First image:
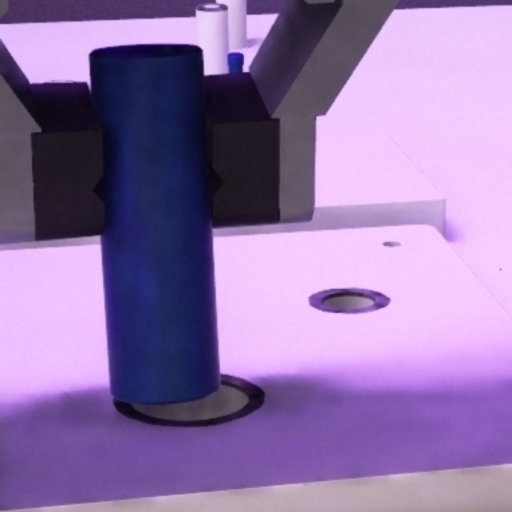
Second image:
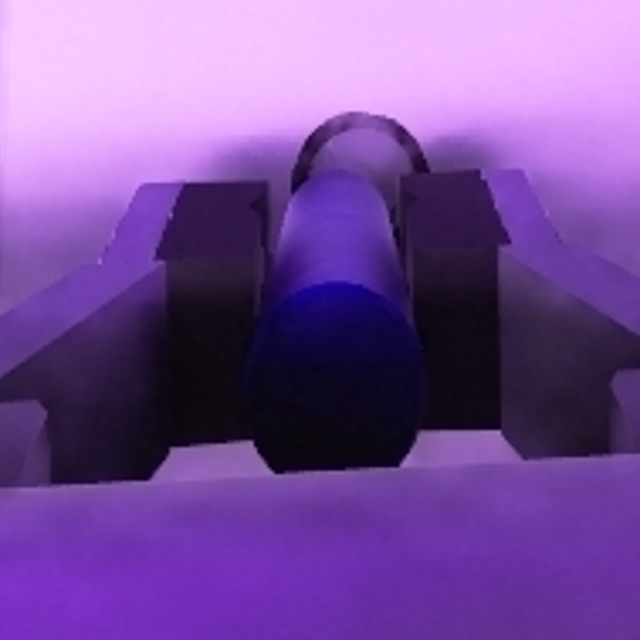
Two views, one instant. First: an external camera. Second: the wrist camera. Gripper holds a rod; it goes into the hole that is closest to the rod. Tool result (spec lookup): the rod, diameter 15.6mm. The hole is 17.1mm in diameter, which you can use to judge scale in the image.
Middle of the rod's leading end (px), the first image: [165, 391]
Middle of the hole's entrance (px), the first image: [189, 398]
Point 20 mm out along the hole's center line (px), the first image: [186, 267]
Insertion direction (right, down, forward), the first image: [-0.02, 0.94, 0.33]
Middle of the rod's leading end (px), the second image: [336, 225]
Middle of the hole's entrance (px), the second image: [361, 185]
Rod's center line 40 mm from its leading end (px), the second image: [335, 342]
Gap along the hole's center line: 3 mm
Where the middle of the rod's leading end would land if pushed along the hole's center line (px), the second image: [336, 216]
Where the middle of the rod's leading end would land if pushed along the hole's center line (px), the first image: [166, 411]
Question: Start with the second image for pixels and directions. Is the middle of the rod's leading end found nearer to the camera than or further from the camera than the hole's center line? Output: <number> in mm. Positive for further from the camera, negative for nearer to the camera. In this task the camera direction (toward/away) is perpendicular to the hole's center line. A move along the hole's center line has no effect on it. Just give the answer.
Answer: 4
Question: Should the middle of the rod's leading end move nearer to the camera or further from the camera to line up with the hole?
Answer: Nearer
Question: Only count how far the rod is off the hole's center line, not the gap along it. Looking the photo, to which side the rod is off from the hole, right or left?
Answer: Left
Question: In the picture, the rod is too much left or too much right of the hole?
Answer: Too much left
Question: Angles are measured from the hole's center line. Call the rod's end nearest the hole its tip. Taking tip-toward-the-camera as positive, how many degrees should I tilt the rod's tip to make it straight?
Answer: 7 degrees
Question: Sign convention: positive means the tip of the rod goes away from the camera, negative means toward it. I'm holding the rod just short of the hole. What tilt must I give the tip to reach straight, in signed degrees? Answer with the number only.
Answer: -7
